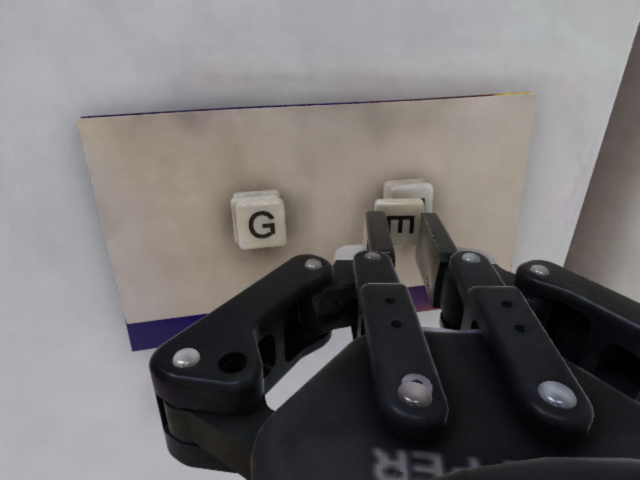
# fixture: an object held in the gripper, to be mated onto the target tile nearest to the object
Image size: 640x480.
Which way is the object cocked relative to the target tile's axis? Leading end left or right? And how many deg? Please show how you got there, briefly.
Leading end at (397, 220)
10 mm back along its center line: (400, 230)
If it were straight, that would be at (406, 227)
The difference has a component of 5.5 px left
At about 2.41 px/mm, that's 5.5 / 2.41 = 2.3 mm
Its back end leans asin(2.3 / 10) = 13° that way, so its leading end points right
Answer: 13 degrees right

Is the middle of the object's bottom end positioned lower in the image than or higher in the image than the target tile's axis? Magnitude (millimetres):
1.8 mm lower

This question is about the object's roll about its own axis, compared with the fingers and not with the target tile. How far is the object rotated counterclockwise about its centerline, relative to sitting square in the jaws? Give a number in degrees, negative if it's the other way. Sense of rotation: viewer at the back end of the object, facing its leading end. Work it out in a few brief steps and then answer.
Across its leading end, its midline runs from (374, 220) to (420, 219)
Square in the fingers, that would run from (374, 219) to (420, 220)
So it's rolled about 2° counterclockwise
Answer: 2

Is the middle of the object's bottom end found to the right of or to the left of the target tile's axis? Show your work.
Leading end at (397, 220), target tile at (412, 207)
Gap along the axis ≈ 9.9 mm
Pushed straight on, it lands at (389, 213)
Its miss has a component of 22.8 px left
Scale that way ≈ 2.16 px/mm
Offset = 22.8 / 2.16 = 10.6 mm
Answer: left

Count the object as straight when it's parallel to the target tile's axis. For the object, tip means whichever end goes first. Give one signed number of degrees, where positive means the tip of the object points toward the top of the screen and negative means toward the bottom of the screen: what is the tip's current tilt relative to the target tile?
5

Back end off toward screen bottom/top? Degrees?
Toward screen bottom, 5°
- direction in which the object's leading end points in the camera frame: [0.04, -0.44, 0.90]
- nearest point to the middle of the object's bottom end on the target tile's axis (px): (421, 214)
